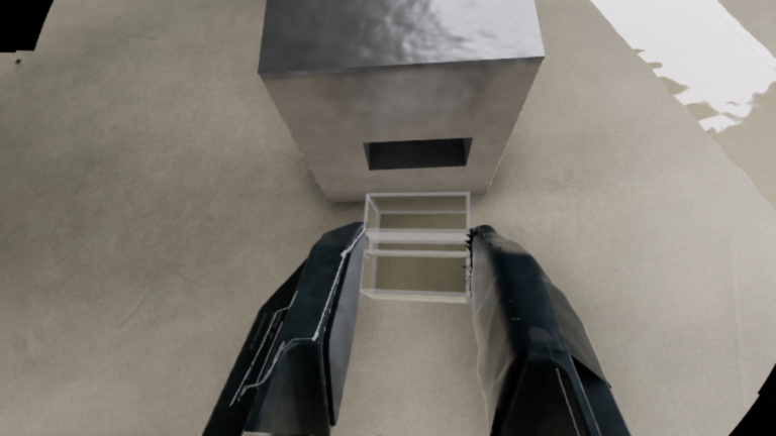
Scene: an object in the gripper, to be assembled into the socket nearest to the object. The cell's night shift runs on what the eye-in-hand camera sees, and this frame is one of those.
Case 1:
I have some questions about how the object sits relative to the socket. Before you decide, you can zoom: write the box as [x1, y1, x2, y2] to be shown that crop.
[330, 80, 570, 320]
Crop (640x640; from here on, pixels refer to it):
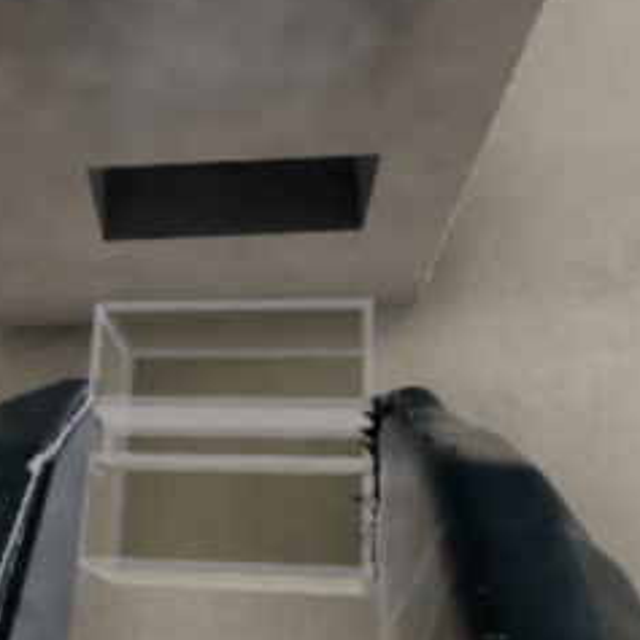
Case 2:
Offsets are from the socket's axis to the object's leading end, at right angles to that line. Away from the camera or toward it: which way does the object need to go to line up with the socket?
toward
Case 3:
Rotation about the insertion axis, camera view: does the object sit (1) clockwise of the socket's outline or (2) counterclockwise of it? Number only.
2
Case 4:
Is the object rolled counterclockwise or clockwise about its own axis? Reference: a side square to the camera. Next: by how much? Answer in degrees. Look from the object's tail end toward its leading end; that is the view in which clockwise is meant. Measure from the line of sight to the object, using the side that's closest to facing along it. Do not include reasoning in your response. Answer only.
8 degrees counterclockwise
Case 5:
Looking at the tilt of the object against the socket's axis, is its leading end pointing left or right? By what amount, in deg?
5 degrees right
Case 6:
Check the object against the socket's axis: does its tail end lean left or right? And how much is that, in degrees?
5 degrees left
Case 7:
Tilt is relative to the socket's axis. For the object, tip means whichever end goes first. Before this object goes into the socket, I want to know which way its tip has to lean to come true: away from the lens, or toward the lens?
Away from the lens
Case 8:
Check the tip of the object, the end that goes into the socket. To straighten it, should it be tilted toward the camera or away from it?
Away from it
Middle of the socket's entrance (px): [232, 200]
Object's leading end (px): [239, 326]
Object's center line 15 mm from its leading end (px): [234, 458]
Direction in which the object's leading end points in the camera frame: [0.07, -0.95, 0.31]
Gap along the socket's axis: 13 mm
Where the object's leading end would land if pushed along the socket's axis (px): [234, 220]
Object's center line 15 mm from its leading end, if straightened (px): [246, 457]
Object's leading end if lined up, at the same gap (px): [237, 310]
